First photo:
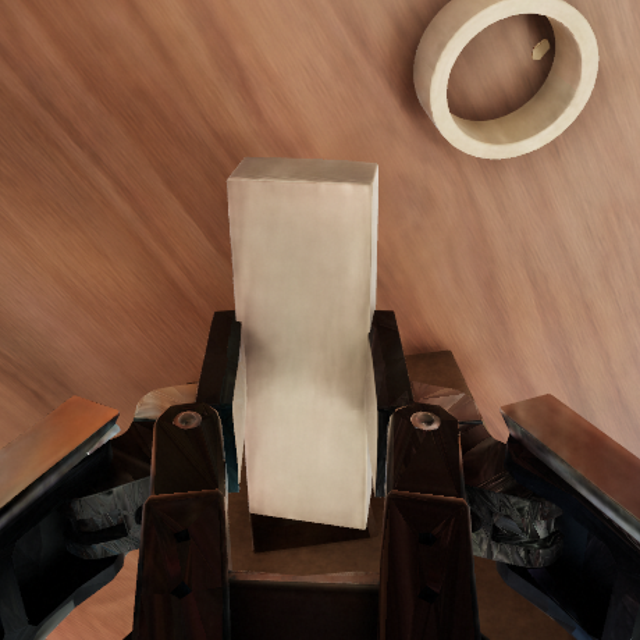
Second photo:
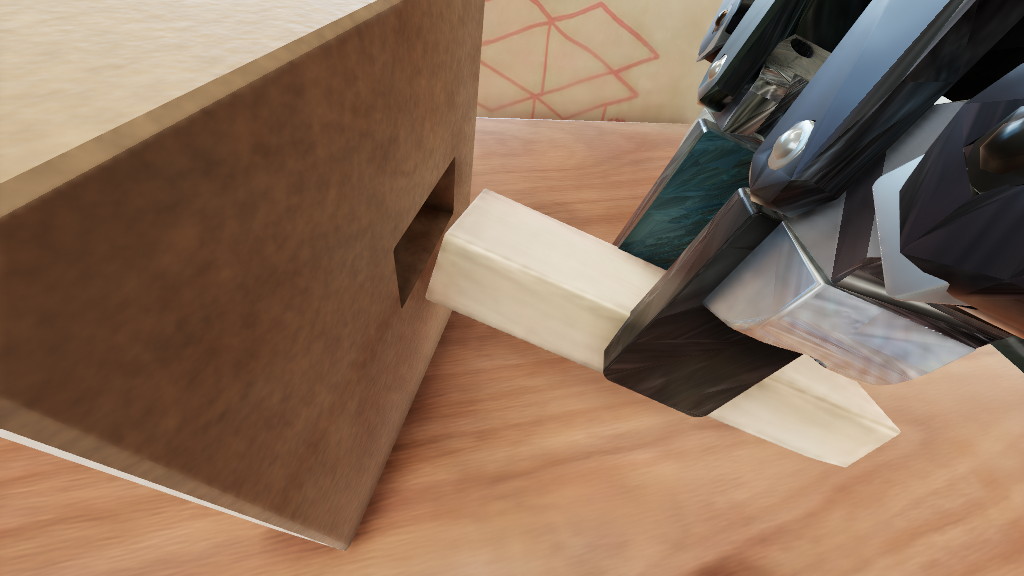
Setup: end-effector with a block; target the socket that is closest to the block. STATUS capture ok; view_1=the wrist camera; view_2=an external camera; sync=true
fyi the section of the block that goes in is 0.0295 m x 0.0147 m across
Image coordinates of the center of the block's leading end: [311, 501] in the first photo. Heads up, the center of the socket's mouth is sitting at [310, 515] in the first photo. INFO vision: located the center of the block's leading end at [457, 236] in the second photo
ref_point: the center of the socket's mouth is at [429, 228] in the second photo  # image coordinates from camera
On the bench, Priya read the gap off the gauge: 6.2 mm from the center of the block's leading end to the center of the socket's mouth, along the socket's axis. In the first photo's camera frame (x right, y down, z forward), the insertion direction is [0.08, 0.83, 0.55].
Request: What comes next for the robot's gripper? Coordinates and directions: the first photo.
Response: Tilt the block's tail end 9 deg nearer to the camera, pivoting on its leading end. Twist it 18 deg anticlockwise, as seen from its tail end. Then guide it straight in.
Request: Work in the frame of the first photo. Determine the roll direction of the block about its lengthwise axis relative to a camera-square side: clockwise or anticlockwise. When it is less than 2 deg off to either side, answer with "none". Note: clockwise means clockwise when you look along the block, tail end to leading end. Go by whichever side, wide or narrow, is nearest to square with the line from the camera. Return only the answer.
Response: Clockwise
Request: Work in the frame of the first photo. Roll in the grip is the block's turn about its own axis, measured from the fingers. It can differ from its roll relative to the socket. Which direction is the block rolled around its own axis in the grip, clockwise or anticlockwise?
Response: Clockwise
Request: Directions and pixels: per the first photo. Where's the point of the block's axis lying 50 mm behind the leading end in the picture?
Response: [306, 334]
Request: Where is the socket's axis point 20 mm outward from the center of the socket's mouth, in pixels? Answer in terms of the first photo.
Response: [307, 464]
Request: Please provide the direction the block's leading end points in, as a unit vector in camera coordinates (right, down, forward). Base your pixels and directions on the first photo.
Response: [0.06, 0.91, 0.42]
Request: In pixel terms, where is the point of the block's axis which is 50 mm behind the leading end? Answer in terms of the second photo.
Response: [667, 326]
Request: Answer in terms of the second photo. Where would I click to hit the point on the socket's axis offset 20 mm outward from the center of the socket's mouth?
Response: [519, 253]
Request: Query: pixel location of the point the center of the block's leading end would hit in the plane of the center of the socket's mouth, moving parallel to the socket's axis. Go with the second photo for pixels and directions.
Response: [429, 229]
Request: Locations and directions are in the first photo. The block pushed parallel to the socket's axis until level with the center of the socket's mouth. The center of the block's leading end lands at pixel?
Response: [312, 516]
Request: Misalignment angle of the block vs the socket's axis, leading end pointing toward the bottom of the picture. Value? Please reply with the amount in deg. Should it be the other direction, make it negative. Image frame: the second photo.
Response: -8
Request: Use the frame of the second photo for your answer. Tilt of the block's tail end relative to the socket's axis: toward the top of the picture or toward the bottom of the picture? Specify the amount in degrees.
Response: Down, 8 deg
